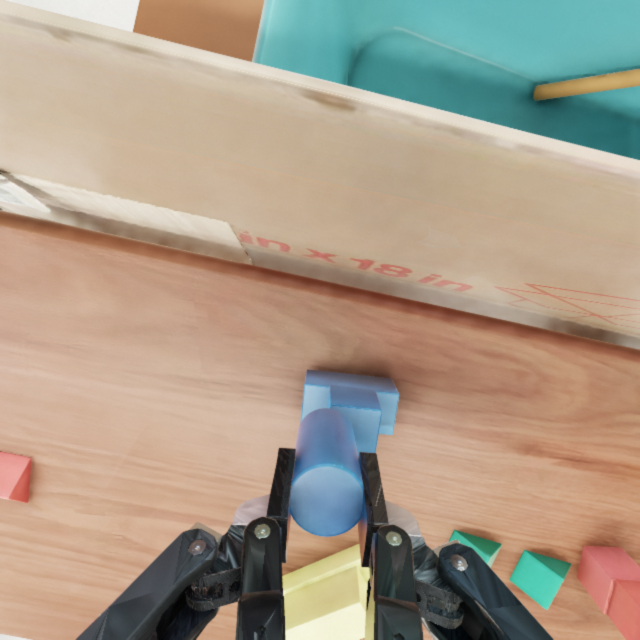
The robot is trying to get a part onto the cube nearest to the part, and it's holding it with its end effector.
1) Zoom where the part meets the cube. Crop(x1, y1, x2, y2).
crop(190, 380, 420, 610)
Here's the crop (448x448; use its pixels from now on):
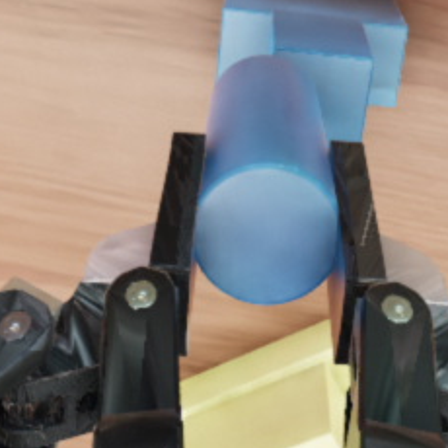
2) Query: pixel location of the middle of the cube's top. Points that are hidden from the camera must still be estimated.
(317, 101)
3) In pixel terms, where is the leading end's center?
(264, 105)
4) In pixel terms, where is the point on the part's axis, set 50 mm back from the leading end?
(266, 205)
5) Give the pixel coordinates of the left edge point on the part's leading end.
(210, 109)
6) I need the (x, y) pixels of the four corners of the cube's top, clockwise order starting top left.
(273, 46), (376, 58), (360, 155), (259, 143)
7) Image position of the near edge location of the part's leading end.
(259, 53)
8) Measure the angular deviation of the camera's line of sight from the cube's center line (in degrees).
29 deg
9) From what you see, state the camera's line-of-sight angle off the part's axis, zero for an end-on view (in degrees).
23 deg
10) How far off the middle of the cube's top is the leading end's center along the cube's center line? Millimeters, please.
5.4 mm
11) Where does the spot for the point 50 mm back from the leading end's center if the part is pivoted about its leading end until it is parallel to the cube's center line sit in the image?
(264, 225)
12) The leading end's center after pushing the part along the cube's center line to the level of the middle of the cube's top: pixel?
(264, 96)
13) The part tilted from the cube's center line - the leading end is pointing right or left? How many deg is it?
left, 1 deg
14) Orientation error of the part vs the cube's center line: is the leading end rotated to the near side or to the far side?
far side
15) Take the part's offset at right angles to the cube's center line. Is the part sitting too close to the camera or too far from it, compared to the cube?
Too close
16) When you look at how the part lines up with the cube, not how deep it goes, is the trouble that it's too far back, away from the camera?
No
